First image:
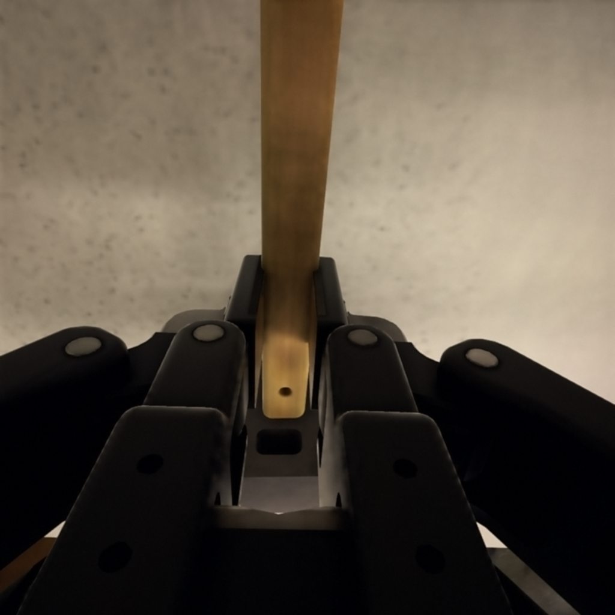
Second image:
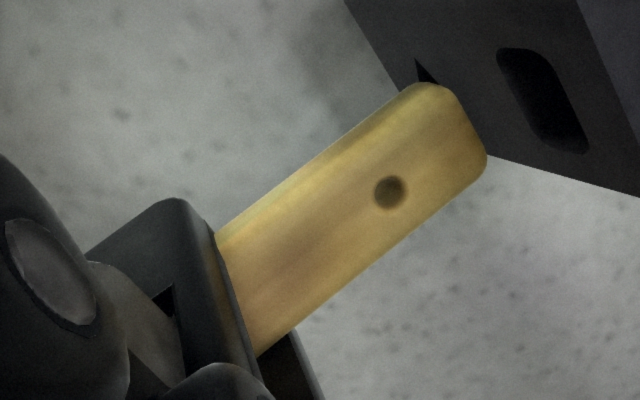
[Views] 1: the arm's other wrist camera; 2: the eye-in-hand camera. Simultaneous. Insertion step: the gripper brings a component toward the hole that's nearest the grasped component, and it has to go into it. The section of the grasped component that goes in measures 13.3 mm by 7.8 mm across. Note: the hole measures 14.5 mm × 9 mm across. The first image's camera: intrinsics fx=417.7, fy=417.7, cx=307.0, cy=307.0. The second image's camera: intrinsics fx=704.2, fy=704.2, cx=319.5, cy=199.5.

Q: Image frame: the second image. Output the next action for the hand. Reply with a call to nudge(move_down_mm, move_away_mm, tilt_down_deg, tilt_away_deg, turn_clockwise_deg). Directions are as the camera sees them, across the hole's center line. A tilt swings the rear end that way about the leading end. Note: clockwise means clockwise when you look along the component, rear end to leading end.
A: nudge(4.7, -5.3, 4, -4, 2)
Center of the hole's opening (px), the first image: [279, 441]
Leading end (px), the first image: [283, 411]
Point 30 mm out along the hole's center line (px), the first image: [279, 380]
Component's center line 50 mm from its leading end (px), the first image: [289, 275]
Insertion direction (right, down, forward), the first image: [-0.04, 0.76, 0.65]
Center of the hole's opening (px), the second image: [542, 102]
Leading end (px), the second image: [461, 118]
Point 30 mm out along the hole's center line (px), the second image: [343, 286]
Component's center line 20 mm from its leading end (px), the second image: [326, 224]
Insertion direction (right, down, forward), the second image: [0.73, -0.65, 0.18]
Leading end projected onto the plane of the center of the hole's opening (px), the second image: [496, 87]
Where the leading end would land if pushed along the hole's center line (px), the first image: [283, 422]

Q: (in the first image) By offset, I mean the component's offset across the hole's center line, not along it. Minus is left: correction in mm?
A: -1 mm

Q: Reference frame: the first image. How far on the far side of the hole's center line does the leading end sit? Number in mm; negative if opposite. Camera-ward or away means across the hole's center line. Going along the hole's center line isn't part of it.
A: 7

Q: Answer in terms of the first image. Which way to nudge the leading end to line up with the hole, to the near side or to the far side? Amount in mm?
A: Near side, 7 mm
